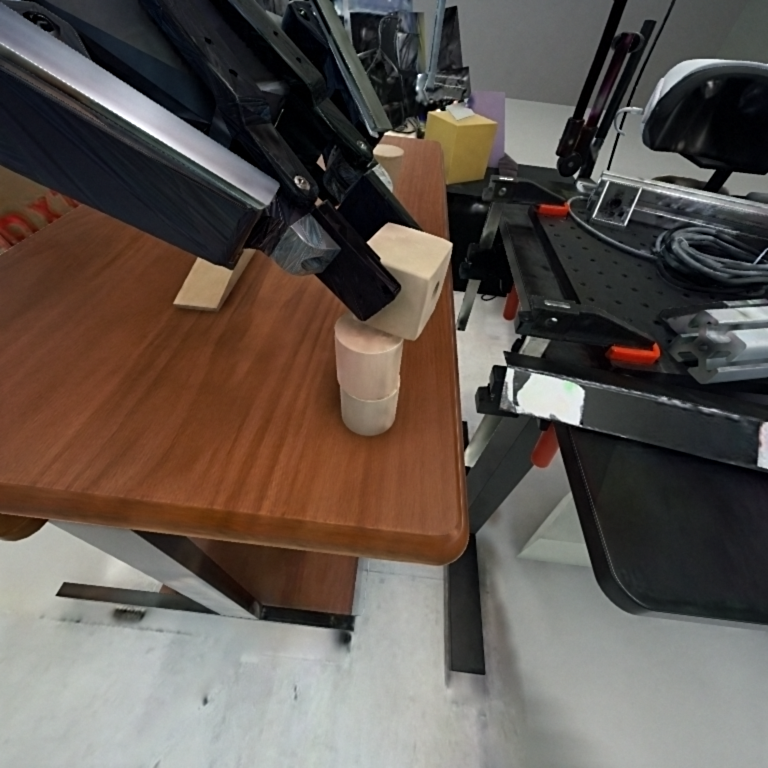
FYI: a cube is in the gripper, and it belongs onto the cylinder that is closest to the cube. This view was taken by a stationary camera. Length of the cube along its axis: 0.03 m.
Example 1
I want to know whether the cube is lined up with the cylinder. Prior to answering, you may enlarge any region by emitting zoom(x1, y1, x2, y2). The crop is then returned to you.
zoom(290, 220, 470, 400)
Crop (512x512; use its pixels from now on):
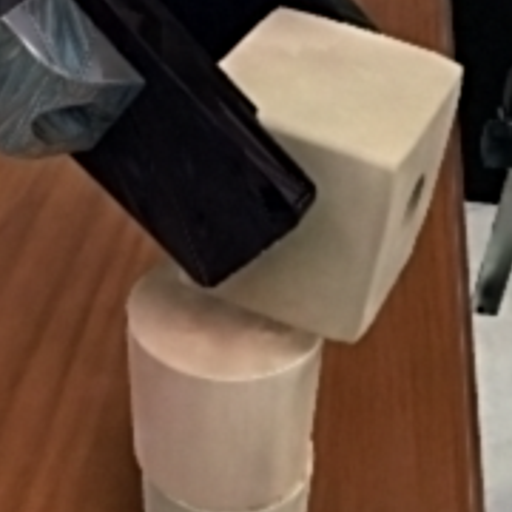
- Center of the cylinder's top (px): (226, 308)

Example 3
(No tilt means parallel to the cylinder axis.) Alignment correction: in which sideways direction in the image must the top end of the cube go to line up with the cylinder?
Left

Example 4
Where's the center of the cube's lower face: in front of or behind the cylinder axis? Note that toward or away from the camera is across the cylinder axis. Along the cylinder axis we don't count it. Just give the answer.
Behind
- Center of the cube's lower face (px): (302, 262)
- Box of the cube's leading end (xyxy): [174, 183, 419, 354]
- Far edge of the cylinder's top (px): (234, 247)

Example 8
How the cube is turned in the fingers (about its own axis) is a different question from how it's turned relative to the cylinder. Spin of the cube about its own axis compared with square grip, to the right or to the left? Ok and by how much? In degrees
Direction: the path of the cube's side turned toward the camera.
0 degrees
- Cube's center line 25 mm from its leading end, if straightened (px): (322, 108)
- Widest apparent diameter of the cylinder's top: 200 px
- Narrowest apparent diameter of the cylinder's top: 130 px
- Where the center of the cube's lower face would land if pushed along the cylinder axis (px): (301, 273)

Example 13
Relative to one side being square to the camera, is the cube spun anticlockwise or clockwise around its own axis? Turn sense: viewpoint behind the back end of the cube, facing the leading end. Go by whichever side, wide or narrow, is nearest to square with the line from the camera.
Clockwise

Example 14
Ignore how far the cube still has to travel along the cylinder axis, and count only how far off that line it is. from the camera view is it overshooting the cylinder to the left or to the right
to the right

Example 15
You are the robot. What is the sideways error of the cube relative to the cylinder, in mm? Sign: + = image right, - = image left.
+11 mm
